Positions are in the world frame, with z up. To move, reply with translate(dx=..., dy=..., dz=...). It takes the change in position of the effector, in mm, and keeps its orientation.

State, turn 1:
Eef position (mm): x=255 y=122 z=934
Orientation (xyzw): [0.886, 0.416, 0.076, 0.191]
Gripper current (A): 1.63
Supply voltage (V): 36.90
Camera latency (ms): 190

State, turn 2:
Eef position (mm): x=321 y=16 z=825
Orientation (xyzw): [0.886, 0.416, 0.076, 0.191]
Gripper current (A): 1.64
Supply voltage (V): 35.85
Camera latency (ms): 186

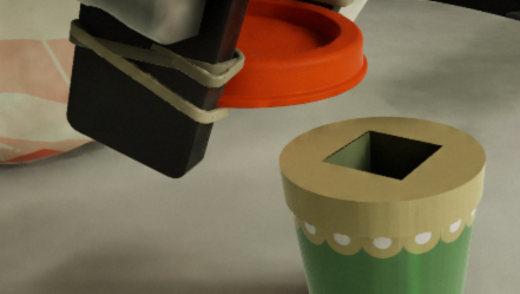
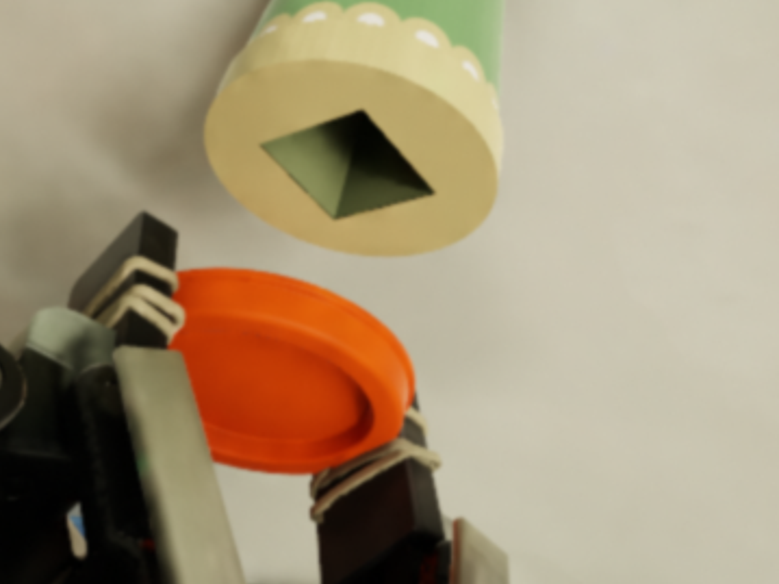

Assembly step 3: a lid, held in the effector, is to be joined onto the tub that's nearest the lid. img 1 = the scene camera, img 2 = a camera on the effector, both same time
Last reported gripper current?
1.64 A

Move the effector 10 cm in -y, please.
translate(dx=0, dy=-100, dz=0)

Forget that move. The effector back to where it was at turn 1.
translate(dx=-66, dy=106, dz=109)
